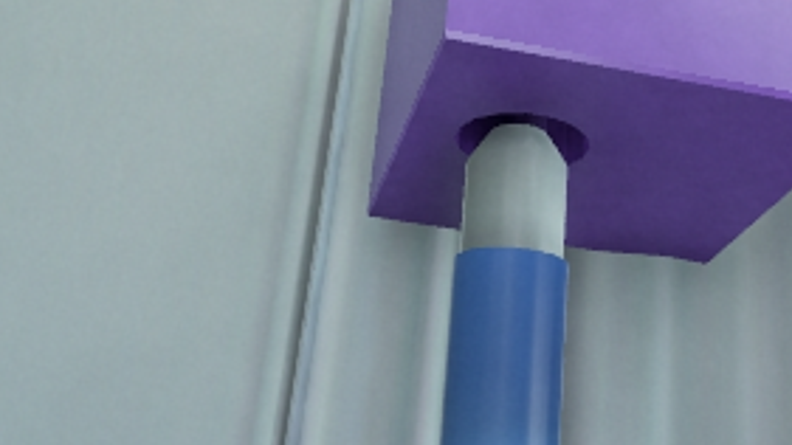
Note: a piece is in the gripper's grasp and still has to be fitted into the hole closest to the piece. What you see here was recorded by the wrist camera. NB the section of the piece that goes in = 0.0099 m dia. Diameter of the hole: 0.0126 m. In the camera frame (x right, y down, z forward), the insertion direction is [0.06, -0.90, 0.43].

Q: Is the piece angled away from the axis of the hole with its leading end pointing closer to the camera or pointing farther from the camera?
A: Closer
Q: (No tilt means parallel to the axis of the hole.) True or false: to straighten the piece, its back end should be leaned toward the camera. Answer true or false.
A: true
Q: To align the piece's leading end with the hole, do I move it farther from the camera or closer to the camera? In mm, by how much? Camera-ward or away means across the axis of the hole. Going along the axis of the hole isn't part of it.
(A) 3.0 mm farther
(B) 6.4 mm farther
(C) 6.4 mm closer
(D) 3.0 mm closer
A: B
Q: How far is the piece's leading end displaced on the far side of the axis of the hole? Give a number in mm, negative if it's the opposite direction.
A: -6.4
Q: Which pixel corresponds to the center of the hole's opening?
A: (522, 142)
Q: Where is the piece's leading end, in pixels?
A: (518, 133)
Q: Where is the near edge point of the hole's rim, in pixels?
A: (524, 112)
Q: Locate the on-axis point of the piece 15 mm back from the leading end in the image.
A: (509, 296)
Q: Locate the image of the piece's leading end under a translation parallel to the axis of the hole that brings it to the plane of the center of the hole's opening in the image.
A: (520, 112)
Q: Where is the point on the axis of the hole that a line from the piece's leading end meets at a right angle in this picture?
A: (520, 163)
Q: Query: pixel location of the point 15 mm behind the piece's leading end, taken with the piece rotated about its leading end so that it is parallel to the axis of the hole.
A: (508, 291)
